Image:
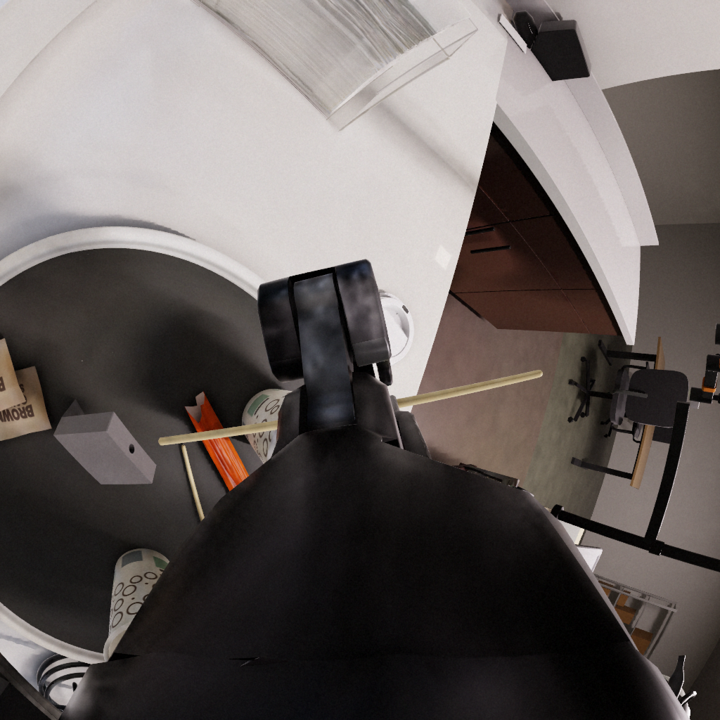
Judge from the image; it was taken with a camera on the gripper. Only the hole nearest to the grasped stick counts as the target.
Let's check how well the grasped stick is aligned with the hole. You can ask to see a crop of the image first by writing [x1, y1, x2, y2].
[100, 400, 200, 500]
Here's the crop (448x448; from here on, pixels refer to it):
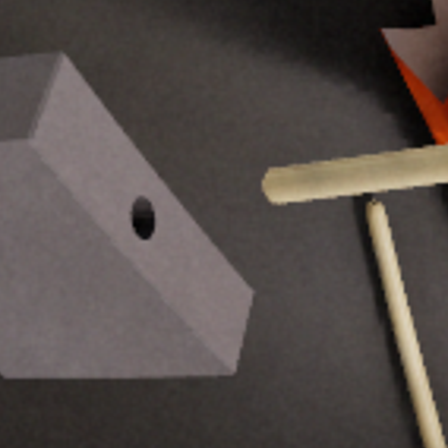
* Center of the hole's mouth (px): (143, 218)
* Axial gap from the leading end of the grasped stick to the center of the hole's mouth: 22 mm
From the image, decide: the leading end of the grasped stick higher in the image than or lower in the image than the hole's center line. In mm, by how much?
Higher, 3 mm
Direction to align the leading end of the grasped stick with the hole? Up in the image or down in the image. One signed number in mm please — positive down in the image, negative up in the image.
3
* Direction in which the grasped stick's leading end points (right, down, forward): [-0.97, 0.20, 0.12]
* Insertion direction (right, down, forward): [-0.99, 0.14, -0.05]
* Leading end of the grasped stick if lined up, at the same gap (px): (267, 209)
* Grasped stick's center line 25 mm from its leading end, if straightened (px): (431, 172)
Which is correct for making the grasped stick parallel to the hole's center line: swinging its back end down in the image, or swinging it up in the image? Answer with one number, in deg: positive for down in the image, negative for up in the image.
2
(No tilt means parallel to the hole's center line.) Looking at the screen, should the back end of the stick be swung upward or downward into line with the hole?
downward
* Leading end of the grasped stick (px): (271, 186)
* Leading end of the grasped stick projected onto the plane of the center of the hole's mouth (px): (147, 195)
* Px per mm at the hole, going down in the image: 7.2
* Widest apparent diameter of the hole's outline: 45 px
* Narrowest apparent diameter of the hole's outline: 24 px
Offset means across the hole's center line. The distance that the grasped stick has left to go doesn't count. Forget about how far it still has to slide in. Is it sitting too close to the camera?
No
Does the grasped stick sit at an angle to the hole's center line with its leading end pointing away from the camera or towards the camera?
Away
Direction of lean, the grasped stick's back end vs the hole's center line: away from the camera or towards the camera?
Towards
